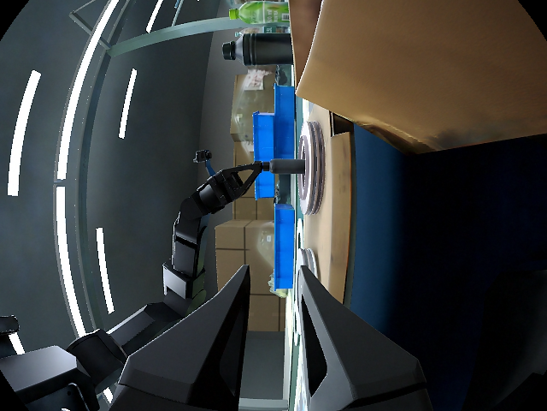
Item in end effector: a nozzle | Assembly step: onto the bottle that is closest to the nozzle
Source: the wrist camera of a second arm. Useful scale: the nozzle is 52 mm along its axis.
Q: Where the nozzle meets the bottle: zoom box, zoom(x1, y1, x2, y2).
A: zoom(200, 120, 300, 220)
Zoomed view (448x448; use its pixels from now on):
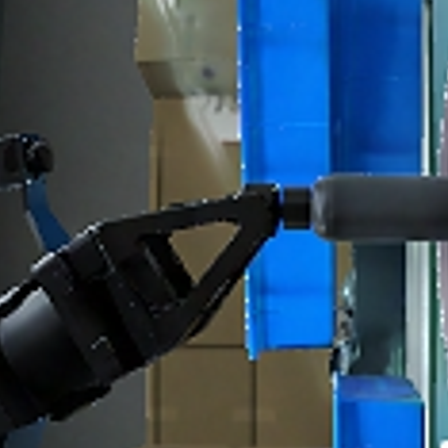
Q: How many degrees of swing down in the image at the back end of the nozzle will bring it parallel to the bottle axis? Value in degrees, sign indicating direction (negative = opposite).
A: 3
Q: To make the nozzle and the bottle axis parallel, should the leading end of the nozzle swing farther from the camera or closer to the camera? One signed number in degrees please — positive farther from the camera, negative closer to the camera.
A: 5
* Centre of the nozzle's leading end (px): (276, 210)
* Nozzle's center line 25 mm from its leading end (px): (224, 208)
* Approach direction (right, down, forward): [1.00, 0.00, -0.01]
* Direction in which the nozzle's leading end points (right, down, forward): [0.99, 0.07, -0.09]
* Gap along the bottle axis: 3 mm
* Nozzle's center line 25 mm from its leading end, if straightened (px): (224, 211)
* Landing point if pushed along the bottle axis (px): (283, 210)
